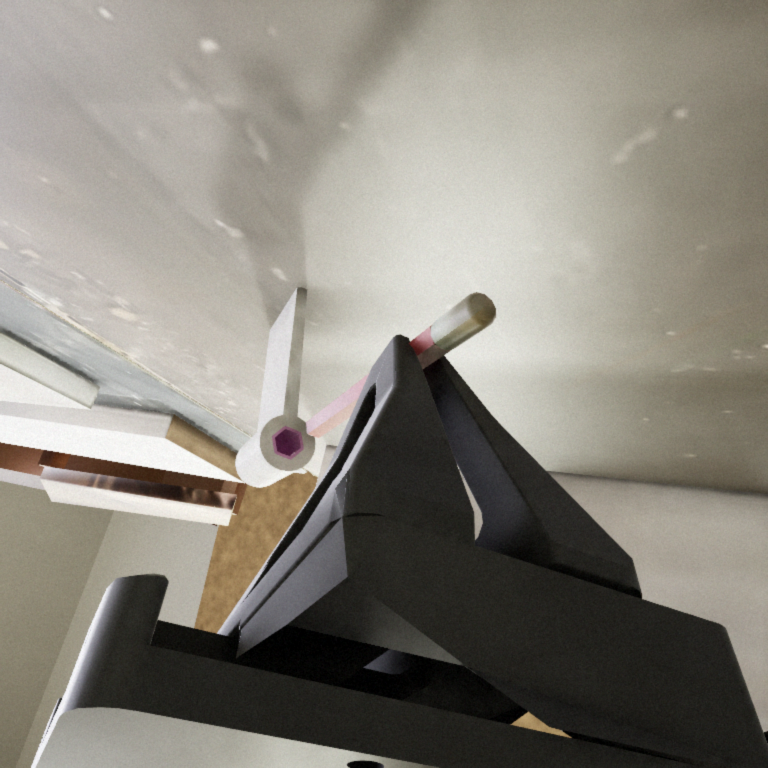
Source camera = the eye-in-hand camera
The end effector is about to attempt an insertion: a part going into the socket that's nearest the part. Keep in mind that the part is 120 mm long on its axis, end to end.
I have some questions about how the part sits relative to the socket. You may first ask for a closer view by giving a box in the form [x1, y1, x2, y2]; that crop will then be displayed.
[240, 380, 350, 490]
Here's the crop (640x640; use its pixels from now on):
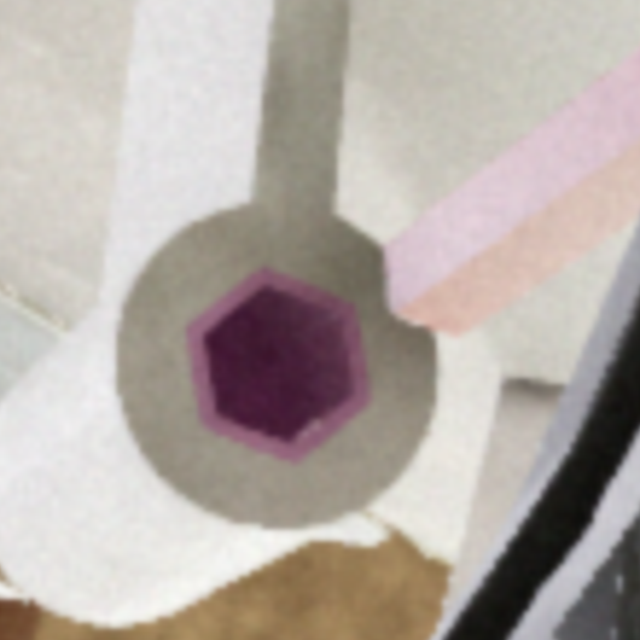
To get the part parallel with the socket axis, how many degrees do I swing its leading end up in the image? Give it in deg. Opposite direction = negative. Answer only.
2
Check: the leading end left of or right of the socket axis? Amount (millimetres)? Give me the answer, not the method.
right, 7 mm
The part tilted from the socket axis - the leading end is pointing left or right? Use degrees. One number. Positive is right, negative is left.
-2
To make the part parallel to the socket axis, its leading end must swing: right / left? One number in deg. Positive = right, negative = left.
2
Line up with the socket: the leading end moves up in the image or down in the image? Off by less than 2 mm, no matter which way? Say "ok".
down
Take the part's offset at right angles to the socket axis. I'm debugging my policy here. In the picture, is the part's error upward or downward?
Upward
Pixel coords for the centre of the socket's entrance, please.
(279, 364)
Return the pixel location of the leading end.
(395, 307)
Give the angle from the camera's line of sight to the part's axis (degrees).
22°
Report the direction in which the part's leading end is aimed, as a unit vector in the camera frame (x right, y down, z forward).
[-0.41, 0.29, 0.87]
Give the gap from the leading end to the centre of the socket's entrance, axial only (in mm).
1 mm
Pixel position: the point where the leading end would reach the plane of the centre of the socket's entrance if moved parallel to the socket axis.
(391, 310)
